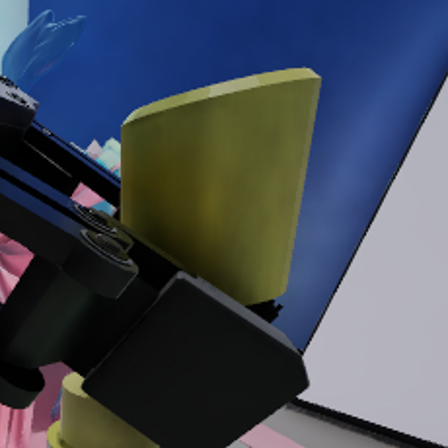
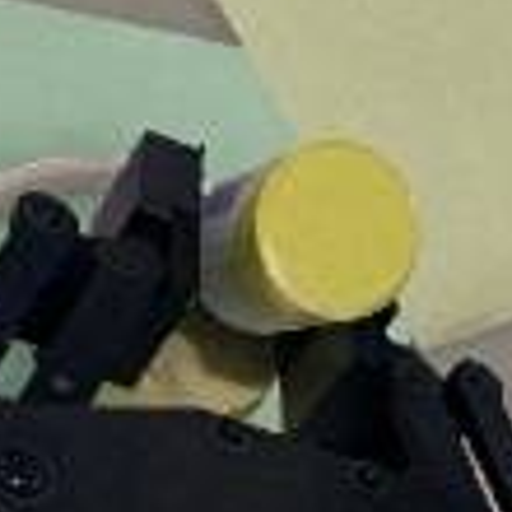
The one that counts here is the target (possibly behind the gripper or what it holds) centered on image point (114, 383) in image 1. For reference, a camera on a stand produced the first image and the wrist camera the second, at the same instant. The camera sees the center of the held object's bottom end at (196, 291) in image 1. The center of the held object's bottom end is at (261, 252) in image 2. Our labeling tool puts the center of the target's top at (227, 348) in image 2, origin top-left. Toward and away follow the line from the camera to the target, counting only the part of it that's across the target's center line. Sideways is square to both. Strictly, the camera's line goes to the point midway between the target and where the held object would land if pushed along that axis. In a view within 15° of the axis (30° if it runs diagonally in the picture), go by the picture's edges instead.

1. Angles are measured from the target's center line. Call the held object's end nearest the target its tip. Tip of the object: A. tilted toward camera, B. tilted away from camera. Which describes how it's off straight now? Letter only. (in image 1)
B

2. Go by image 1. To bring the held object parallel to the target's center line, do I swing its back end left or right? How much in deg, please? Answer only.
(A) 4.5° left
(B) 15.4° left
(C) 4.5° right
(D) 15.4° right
C

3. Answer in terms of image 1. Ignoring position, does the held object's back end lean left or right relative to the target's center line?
Left
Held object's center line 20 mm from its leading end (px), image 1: (209, 132)
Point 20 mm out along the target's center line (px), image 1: (127, 253)
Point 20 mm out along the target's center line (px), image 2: (281, 322)
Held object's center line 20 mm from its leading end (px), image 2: (329, 231)
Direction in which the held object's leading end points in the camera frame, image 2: [-0.42, 0.11, 0.90]
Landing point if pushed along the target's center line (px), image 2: (224, 274)
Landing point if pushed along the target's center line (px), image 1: (181, 383)

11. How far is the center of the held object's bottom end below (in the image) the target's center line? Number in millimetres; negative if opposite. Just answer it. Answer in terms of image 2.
-8.9

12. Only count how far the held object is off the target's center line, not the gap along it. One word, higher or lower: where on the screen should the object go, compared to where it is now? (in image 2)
lower

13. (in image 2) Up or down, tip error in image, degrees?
Up 6.1°
